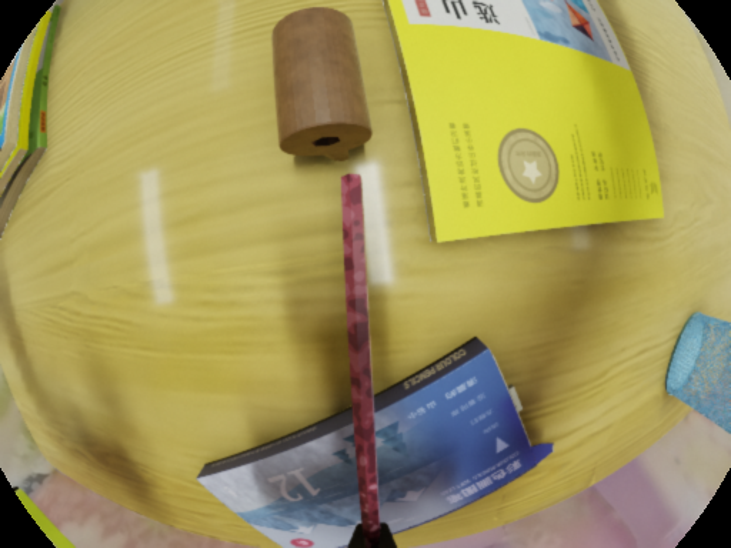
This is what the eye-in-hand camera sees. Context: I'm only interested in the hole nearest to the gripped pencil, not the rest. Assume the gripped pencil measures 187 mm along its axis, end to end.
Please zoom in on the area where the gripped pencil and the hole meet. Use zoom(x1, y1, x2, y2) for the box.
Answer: zoom(210, 90, 420, 300)
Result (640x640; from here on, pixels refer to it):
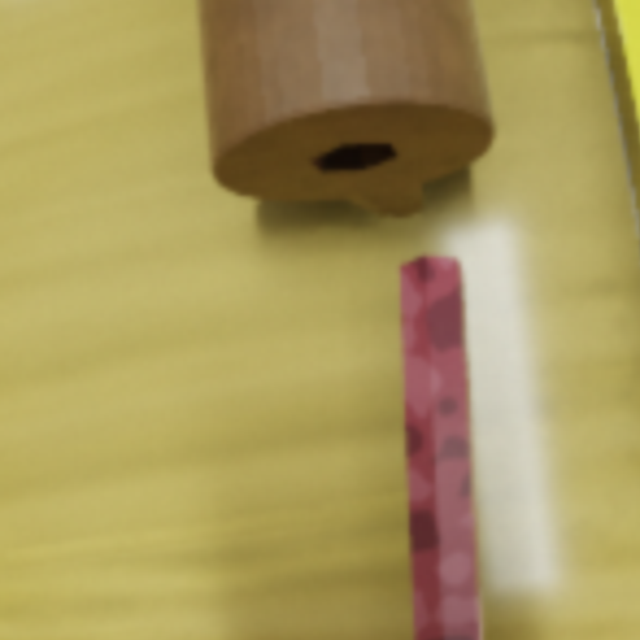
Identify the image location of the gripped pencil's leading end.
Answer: (432, 268)
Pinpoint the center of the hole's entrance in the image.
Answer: (354, 157)
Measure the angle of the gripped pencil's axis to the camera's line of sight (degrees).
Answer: 65°
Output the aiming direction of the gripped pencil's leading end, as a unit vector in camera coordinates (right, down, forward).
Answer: [-0.05, -0.99, 0.09]
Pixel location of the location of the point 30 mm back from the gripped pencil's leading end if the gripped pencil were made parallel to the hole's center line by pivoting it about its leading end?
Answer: (473, 547)
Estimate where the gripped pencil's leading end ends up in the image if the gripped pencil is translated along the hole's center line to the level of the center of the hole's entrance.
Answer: (414, 149)
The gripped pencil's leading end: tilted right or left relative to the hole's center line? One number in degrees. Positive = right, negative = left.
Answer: +6
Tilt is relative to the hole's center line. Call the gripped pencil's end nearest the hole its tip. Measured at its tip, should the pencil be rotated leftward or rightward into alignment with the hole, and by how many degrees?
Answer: Leftward, 6°
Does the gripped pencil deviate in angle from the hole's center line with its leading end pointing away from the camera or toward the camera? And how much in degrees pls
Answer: away, 13°
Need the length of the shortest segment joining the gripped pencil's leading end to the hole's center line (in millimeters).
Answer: 6.5 mm
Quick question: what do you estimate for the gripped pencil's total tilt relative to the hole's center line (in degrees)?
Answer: 15°
